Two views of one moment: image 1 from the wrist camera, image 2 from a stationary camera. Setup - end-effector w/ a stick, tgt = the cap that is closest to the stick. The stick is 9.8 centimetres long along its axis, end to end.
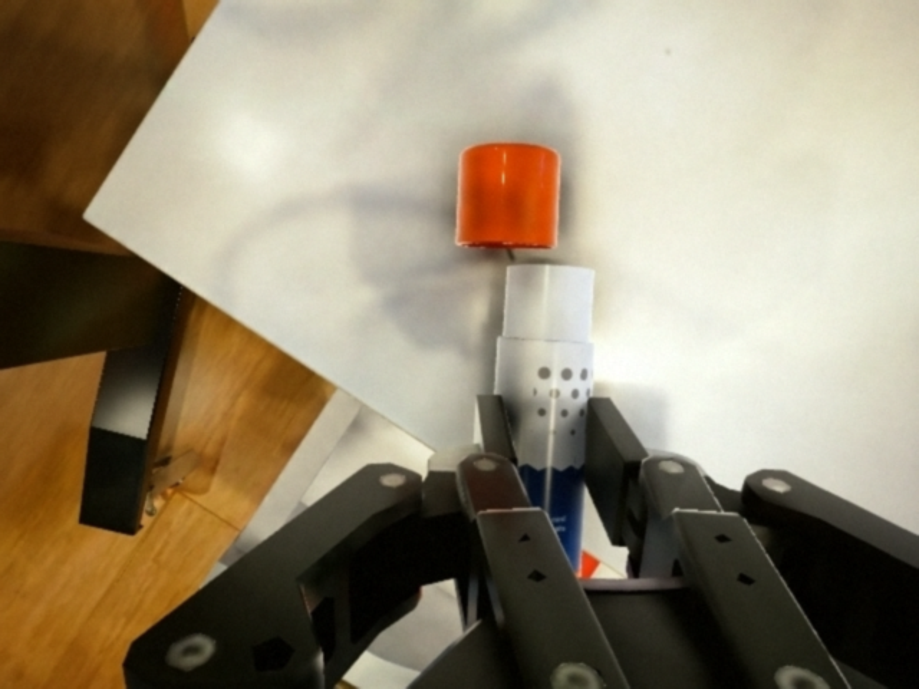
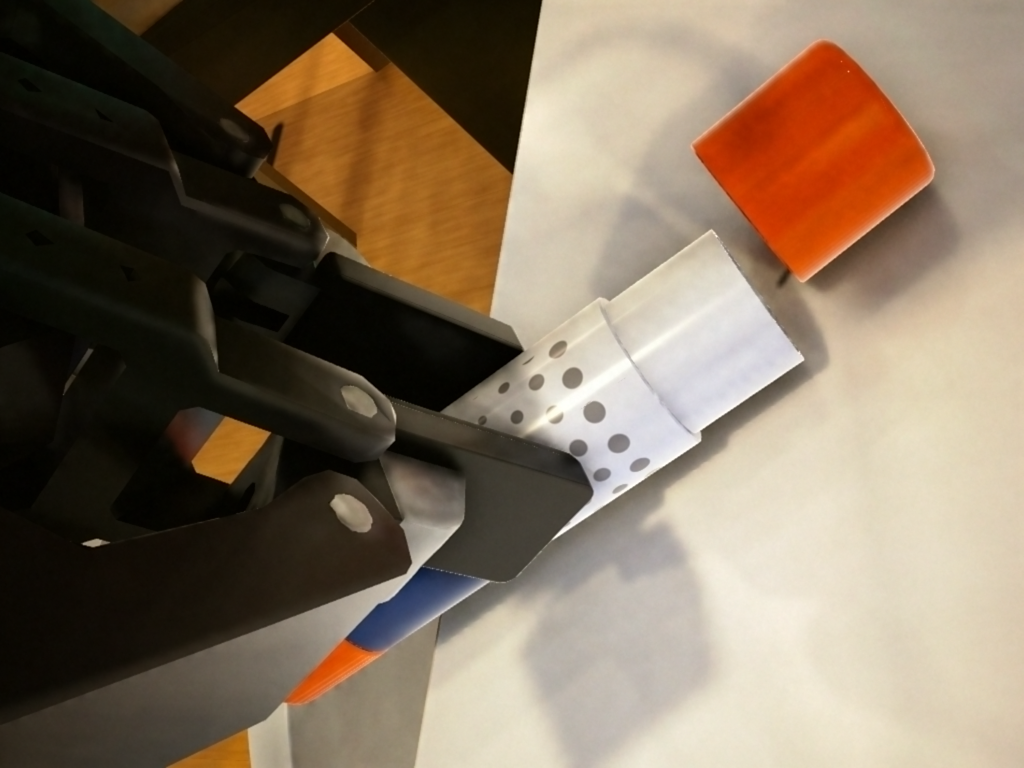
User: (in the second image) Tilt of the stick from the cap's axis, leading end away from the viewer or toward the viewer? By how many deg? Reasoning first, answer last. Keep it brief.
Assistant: Leading end at [757, 294]
30 mm back along its center line: [593, 408]
If it were straight, that would be at [601, 416]
The difference has a component of 1.6 px toward the viewer
At about 1.49 px/mm, that's 1.6 / 1.49 = 1.1 mm
Its back end leans asin(1.1 / 30) = 2° that way, so its leading end points away from the viewer
So: 2° away
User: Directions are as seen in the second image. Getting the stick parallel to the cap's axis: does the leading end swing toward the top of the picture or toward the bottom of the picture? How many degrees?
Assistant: 3° up
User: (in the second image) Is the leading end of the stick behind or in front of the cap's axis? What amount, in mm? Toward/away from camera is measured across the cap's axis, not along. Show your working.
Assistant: The second image: leading end at [757, 294], cap at [745, 214]
The first image: leading end at [550, 269], cap at [505, 246]
Let g be the gap along the axis, d the offset away from the second image's camera, and s the offset downward in the second image
s ≈ 10.5 mm
In the second image it looks 5.9 mm out along the axis: 1.0 g - 0.03 d = 5.9
In the first image it looks 12.4 mm across the axis (right is positive): -0.73 d + 0.68 s = 12.4
Solving: g = 5.7 mm, d = -7.2 mm
So: 7.2 mm in front
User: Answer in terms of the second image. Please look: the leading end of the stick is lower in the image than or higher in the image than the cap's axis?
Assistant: lower
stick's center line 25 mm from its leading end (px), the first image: [544, 360]
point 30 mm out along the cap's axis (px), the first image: [501, 356]
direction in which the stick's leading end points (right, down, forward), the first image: [0.06, -1.00, -0.03]
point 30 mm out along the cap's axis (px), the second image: [594, 336]
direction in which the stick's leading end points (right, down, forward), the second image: [0.79, -0.56, -0.24]
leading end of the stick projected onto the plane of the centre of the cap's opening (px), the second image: [789, 269]
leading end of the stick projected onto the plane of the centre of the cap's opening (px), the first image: [551, 248]
